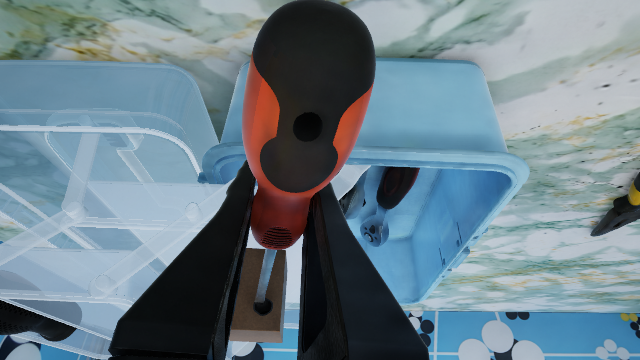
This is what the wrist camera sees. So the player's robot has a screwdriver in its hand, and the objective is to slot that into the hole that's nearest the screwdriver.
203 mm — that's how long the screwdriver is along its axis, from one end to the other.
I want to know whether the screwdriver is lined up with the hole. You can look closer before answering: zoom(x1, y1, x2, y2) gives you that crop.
zoom(210, 240, 310, 340)
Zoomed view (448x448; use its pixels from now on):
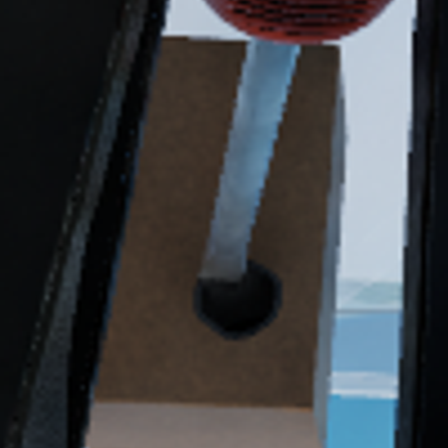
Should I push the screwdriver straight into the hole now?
Not yet. Swing the screwdriver's tail end 8° to the left and 4° toward the bottom of the picture, pivoting on its leading end. Shift the screwdriver 2.6 mm to the right. Then slide it straight in.
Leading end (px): (217, 286)
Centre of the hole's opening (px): (238, 296)
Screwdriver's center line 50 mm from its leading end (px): (247, 153)
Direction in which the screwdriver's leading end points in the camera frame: [-0.19, 0.55, 0.81]
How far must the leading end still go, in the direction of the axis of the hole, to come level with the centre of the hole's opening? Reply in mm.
Can't tell exactly from nearly end-on: probably 0 to 24 mm. A look from the side would settle it.
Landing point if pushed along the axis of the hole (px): (219, 290)
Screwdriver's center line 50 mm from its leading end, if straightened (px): (179, 179)
